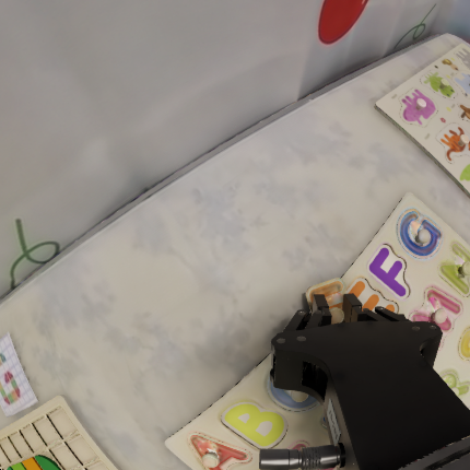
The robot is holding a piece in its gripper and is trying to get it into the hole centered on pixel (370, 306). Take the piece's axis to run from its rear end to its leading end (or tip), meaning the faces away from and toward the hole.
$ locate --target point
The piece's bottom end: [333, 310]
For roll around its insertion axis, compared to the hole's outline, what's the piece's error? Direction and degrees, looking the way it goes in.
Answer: Clockwise 30°
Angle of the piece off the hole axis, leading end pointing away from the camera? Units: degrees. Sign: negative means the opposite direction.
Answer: 1
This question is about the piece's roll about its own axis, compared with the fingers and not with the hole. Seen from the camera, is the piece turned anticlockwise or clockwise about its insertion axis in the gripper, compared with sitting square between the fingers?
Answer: Anticlockwise
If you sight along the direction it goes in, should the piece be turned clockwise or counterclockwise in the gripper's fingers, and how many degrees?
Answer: Clockwise, 20 degrees
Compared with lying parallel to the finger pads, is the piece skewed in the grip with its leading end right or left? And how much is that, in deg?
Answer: 0 degrees
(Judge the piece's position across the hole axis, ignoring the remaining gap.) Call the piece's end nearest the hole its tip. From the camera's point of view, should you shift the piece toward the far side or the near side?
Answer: The far side
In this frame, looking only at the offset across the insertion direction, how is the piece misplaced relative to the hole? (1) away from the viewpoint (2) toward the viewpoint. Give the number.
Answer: 2
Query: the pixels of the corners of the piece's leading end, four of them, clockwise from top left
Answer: [302, 289], [341, 274], [362, 330], [323, 346]
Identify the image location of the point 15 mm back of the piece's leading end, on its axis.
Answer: [338, 312]
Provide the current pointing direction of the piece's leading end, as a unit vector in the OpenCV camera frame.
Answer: [-0.03, 0.40, 0.92]
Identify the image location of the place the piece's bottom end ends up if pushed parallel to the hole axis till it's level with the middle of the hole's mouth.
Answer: [331, 310]
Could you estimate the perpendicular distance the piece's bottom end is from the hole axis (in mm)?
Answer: 31.1 mm
